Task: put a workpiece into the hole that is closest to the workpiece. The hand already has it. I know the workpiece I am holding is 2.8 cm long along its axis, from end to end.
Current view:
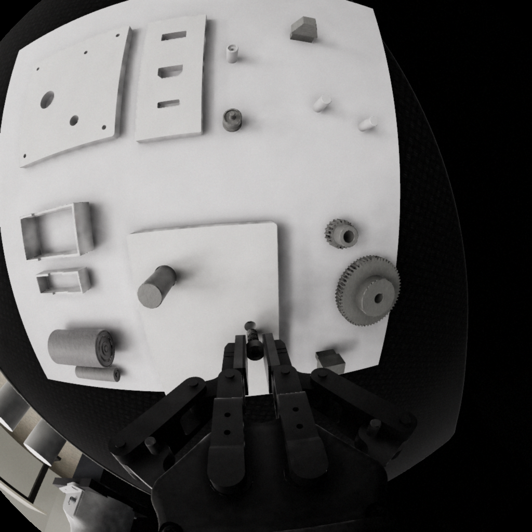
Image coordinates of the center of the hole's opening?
[250, 326]
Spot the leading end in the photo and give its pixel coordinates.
[251, 332]
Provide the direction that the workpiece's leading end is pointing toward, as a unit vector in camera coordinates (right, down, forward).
[-0.14, -0.24, 0.96]
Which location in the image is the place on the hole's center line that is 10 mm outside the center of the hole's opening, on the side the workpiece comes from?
[251, 333]
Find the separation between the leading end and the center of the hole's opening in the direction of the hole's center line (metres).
0.0004 m
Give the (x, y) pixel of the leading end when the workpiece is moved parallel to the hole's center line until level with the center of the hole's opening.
[251, 332]
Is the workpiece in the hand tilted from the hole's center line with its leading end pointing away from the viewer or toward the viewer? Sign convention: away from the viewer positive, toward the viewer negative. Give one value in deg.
1
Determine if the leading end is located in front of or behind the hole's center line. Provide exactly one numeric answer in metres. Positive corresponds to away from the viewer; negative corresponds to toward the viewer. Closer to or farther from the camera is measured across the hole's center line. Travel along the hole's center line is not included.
0.0055
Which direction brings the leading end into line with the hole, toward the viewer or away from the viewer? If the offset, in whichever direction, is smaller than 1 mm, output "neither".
Toward
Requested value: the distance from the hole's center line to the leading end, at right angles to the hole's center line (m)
0.0055 m
